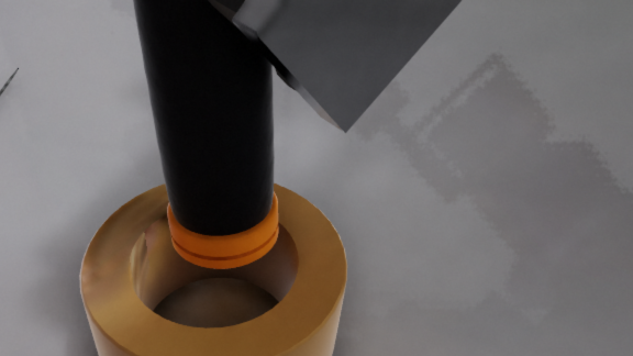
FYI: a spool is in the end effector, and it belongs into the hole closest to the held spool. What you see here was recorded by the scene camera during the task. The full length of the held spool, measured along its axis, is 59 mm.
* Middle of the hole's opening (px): [214, 260]
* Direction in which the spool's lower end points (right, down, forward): [0.09, 0.67, 0.73]
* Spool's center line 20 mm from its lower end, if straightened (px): [223, 131]
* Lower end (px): [224, 234]
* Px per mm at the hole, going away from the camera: 4.4
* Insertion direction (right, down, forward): [0.02, 0.62, 0.78]
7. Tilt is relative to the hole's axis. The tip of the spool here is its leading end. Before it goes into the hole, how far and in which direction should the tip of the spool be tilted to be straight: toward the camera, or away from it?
4° away from the camera
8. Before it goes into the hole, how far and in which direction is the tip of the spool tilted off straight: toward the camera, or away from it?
4° toward the camera
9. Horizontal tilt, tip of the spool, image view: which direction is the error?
Right
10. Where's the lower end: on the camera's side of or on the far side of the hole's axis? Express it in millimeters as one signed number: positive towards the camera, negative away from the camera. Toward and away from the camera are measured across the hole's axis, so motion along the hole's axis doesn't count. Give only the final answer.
-3.4
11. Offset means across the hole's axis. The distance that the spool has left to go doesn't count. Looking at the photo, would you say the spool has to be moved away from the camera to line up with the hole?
No
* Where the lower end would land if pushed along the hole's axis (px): [225, 245]
